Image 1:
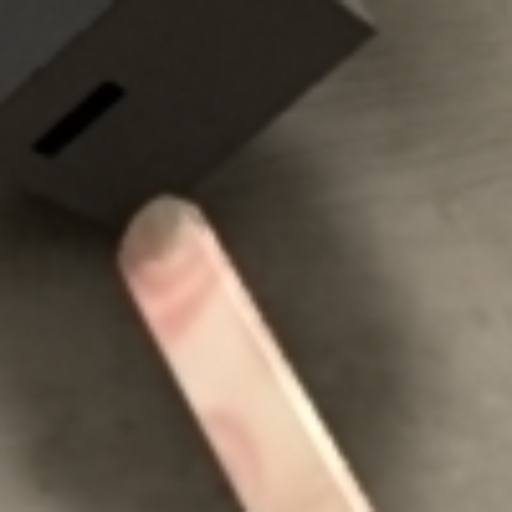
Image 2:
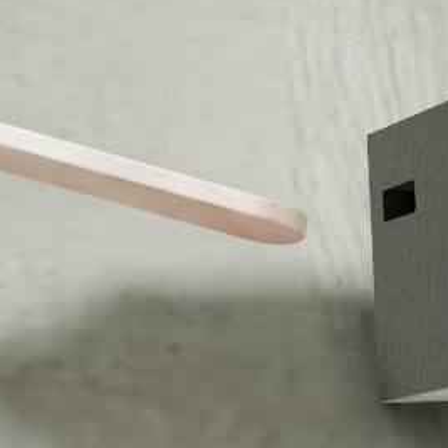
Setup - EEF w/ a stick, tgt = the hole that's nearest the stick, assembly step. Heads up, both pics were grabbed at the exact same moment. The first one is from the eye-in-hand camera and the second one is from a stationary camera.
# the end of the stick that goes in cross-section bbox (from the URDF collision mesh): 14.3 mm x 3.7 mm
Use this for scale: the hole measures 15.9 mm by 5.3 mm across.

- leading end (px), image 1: [146, 217]
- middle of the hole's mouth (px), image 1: [78, 119]
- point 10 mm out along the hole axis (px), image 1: [107, 170]
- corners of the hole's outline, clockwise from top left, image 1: [27, 148], [106, 79], [128, 91], [50, 159]
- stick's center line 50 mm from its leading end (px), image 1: [272, 449]
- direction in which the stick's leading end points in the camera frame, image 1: [-0.47, -0.68, 0.57]
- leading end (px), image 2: [302, 232]
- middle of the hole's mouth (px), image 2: [398, 201]
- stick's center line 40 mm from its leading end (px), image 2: [76, 168]
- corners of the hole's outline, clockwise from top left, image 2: [382, 191], [414, 179], [415, 211], [383, 222]
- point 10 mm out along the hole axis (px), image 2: [341, 201]
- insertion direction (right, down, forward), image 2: [0.94, -0.01, 0.33]
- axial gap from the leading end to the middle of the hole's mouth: 16.9 mm
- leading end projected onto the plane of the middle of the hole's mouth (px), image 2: [399, 231]
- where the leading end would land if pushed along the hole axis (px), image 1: [97, 131]
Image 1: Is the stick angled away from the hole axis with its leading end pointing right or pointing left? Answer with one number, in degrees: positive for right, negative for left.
+1
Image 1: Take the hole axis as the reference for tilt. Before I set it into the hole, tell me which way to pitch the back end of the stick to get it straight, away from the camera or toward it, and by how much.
Away from the camera by 16°
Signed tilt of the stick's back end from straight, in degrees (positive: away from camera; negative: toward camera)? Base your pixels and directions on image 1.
-16°
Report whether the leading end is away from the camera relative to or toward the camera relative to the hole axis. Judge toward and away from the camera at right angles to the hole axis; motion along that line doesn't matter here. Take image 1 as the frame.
away
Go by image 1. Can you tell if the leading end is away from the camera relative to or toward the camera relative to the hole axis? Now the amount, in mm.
away, 4.7 mm
